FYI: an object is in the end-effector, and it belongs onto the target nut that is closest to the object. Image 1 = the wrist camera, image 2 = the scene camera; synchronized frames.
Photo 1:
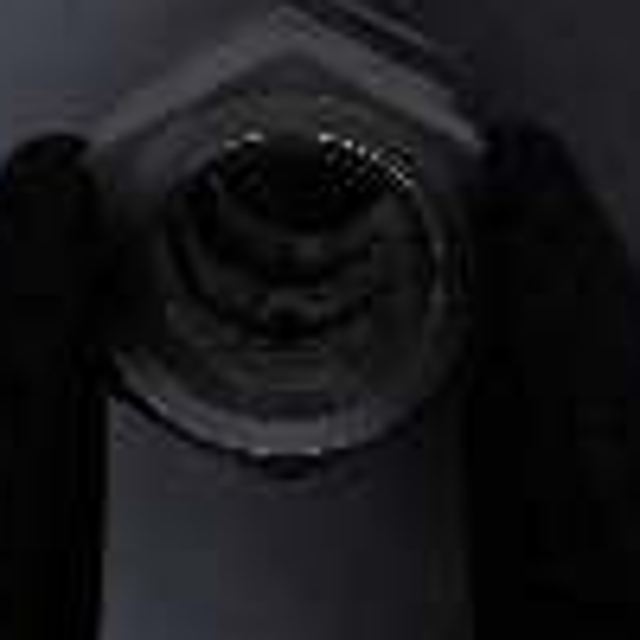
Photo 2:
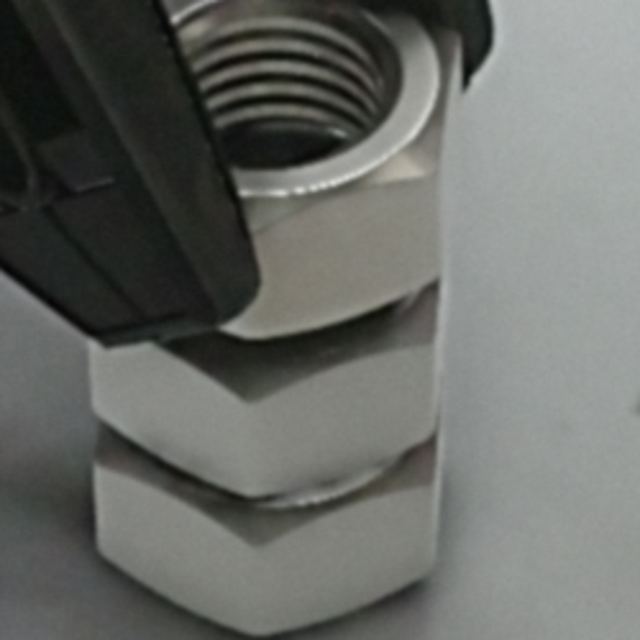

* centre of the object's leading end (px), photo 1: [284, 225]
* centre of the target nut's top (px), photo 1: [286, 221]
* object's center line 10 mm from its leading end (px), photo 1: [287, 270]
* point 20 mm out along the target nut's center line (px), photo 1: [288, 298]
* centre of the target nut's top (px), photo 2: [273, 241]
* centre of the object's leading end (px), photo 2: [279, 208]
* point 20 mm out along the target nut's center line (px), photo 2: [272, 26]
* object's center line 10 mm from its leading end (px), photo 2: [272, 100]
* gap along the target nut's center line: 3.3 mm
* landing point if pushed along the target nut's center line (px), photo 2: [279, 243]
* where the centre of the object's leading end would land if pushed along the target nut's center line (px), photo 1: [284, 215]
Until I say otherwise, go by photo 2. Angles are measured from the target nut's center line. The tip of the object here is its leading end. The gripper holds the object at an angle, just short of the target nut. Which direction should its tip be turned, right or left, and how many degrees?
Left, 3 degrees
